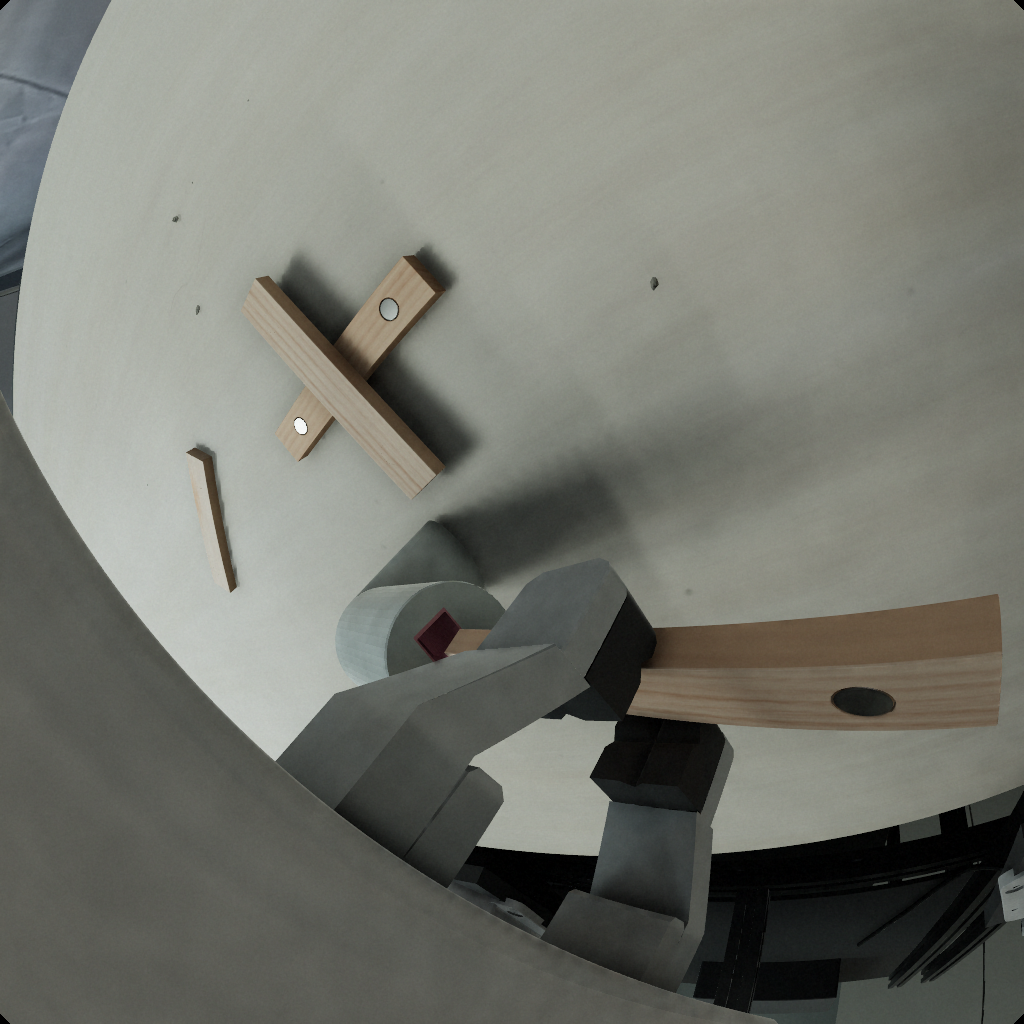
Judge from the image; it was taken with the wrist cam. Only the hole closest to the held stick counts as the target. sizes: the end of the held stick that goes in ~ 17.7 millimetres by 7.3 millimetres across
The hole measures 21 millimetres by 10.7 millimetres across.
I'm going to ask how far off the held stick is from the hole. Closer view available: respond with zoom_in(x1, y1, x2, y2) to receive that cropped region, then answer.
zoom_in(390, 580, 580, 770)
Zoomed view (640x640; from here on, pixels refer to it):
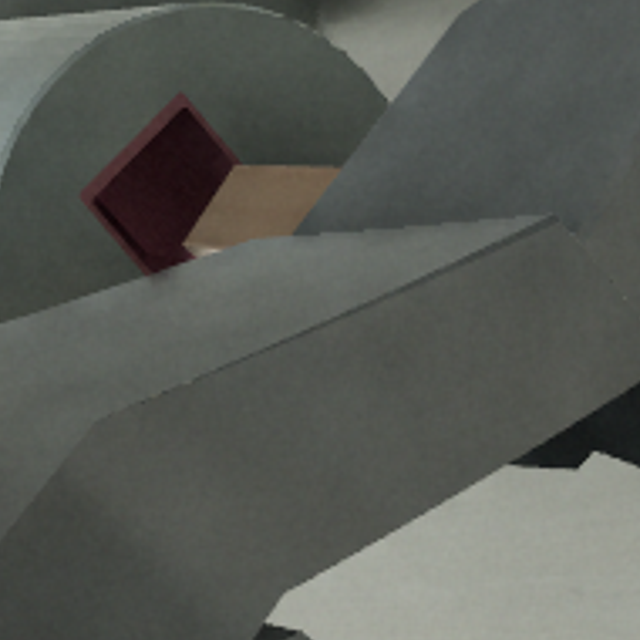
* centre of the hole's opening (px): [223, 252]
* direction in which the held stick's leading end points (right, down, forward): [-0.58, 0.19, 0.79]
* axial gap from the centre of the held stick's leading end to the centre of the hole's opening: 0.78 cm
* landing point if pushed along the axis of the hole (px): [242, 264]
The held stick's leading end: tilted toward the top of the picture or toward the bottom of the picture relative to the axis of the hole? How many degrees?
down, 2°
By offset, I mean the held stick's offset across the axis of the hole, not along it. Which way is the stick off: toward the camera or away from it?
Away from the camera, 1.8 mm.
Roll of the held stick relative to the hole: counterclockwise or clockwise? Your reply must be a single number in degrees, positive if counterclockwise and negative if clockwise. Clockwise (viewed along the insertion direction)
9
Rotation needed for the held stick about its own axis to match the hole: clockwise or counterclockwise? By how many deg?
clockwise, 9°
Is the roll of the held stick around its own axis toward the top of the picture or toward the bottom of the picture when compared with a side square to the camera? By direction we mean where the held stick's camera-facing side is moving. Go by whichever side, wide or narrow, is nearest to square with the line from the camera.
up
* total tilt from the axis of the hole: 2°
